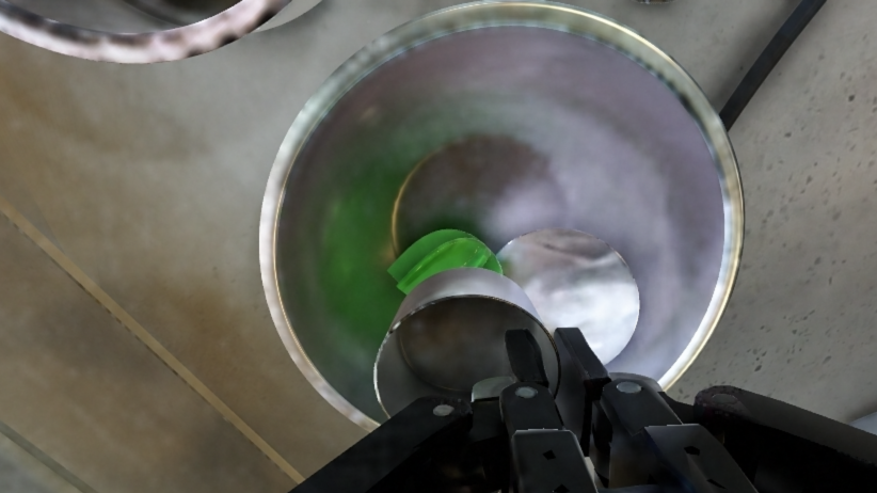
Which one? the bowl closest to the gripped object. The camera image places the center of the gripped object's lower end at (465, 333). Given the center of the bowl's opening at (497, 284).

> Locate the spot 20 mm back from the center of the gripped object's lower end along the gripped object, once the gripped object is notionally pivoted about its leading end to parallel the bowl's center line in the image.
(467, 363)
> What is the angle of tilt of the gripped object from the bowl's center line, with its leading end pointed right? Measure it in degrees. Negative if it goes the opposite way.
-1.1
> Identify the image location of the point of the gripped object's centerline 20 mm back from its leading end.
(468, 362)
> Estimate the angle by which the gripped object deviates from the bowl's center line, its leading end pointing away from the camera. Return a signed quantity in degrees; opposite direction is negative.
+0.8
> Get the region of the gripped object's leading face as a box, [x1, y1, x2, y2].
[394, 265, 536, 392]
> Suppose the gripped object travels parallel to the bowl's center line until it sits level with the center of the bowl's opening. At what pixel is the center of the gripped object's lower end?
(461, 271)
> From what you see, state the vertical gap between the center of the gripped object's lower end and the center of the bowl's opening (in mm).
56
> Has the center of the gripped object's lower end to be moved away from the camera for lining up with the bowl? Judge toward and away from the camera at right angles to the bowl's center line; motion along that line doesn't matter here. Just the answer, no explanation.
Yes
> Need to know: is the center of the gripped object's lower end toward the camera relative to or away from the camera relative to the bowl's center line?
Toward
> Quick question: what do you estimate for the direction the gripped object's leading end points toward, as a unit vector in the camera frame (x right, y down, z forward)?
[0.01, -0.52, 0.85]
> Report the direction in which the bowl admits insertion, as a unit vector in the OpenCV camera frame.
[0.02, -0.54, 0.84]
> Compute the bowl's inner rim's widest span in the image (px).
457
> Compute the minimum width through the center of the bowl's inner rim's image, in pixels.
422
